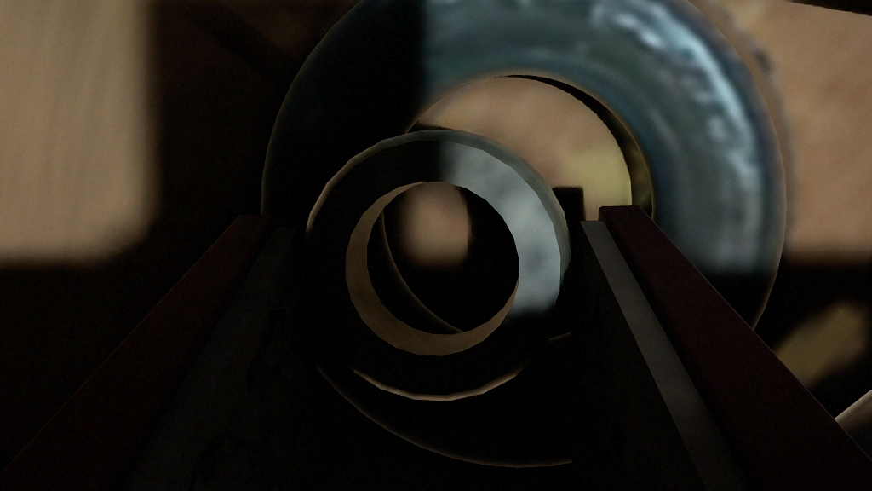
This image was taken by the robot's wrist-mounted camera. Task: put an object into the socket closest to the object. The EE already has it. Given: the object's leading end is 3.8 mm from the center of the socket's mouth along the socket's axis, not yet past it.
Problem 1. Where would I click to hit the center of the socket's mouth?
(517, 210)
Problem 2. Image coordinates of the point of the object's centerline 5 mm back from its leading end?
(436, 264)
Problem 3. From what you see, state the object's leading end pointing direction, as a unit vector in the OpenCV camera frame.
[0.12, -0.09, 0.99]
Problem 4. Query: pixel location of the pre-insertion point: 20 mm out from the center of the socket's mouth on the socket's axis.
(524, 211)
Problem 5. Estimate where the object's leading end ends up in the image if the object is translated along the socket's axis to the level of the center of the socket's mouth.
(445, 255)
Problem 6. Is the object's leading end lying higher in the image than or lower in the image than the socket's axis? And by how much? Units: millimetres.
lower, 4.3 mm
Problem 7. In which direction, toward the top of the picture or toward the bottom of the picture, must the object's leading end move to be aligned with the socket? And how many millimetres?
up, 4.3 mm
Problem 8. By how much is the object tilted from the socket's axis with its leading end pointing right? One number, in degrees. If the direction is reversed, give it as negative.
+2
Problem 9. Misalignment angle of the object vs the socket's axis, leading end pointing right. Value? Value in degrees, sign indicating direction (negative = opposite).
+2
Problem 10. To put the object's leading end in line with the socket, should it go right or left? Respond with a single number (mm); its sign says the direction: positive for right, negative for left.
+6.7
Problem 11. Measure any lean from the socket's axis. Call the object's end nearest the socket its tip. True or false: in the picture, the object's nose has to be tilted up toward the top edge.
False
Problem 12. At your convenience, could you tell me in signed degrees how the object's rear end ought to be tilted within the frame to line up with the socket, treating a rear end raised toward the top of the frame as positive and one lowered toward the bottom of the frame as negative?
+2°
